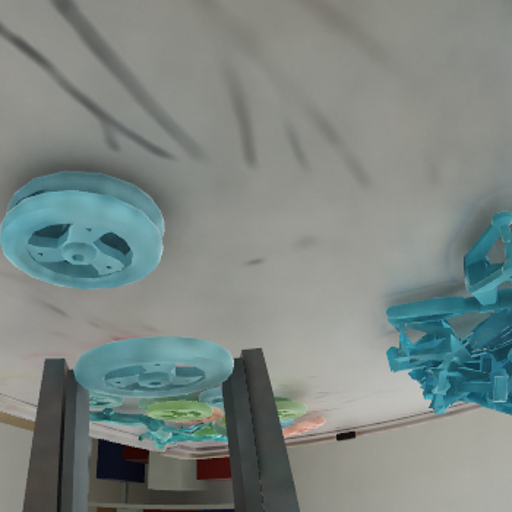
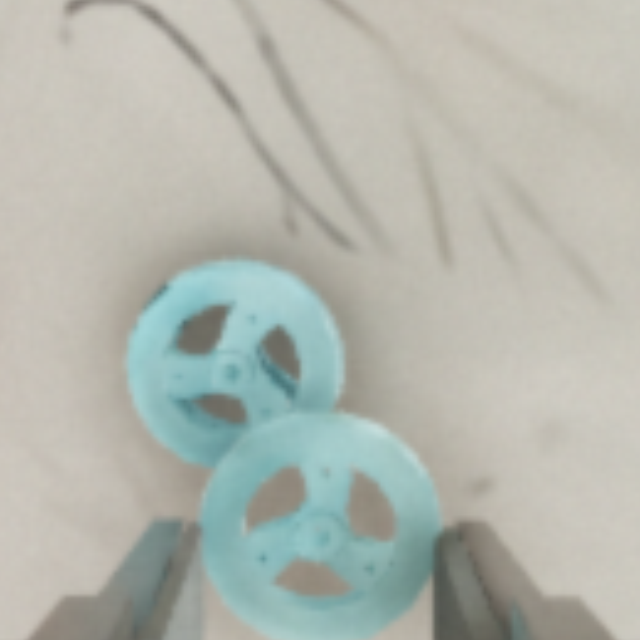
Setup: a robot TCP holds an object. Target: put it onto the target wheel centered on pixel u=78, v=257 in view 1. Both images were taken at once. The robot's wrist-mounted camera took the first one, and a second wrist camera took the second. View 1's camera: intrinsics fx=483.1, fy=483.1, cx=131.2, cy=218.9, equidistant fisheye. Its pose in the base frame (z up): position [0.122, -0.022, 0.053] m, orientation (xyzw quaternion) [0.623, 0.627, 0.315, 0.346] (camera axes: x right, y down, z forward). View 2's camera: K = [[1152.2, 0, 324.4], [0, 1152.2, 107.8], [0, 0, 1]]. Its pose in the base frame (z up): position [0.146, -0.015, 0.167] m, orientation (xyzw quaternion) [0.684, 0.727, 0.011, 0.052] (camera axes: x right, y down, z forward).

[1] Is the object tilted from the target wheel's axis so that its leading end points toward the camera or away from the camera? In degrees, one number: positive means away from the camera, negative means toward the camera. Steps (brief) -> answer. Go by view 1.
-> Leading end at [153, 359]
10 mm back along its center line: [155, 409]
If it were straight, that would be at [152, 409]
The difference has a component of 0.1 px toward the camera
At about 1.17 px/mm, that's 0.1 / 1.17 = 0.1 mm
Its rear end leans asin(0.1 / 10) = 1° that way, so its leading end points away from the camera
Final answer: 1

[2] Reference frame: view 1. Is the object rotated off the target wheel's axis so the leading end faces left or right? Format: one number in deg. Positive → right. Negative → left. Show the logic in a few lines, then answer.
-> Leading end at [153, 359]
10 mm back along its center line: [155, 409]
If it were straight, that would be at [152, 409]
The difference has a component of 3.6 px right
At about 5.35 px/mm, that's 3.6 / 5.35 = 0.7 mm
Its rear end leans asin(0.7 / 10) = 4° that way, so its leading end points left
Final answer: -4

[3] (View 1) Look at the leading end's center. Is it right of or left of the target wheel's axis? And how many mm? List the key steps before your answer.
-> Leading end at [153, 359], target wheel at [78, 257]
Gap along the axis ≈ 14.4 mm
Pushed straight on, it lands at [155, 292]
Its miss has a component of 78.2 px right
Scale that way ≈ 5.14 px/mm
Offset = 78.2 / 5.14 = 15.2 mm
Final answer: 15.2 mm right

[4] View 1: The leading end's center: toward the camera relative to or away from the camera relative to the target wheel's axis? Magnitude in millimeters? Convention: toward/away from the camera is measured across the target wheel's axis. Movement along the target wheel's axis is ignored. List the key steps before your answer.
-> View 1: leading end at [153, 359], target wheel at [78, 257]
View 2: leading end at [319, 520], target wheel at [230, 372]
Let g be the gap along the axis, d the offset away from view 1's camera, and s the offset to the right in view 1
s ≈ 15.2 mm
In view 1 it looks 18.0 mm out along the axis: 0.87 g + 0.48 d - 0.05 s = 18.0
In view 2 it looks 12.2 mm out along the axis: 0.34 g + 0.9 d - 0.28 s = 12.2
Solving: g = 14.5 mm, d = 12.8 mm
Final answer: 12.8 mm away
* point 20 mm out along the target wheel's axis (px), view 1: [67, 362]
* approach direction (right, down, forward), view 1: [0.04, -0.83, 0.56]
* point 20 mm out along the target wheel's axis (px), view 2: [207, 423]
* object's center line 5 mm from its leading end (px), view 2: [320, 538]
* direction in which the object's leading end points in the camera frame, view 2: [-0.01, -0.09, 1.00]
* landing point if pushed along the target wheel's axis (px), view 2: [326, 475]
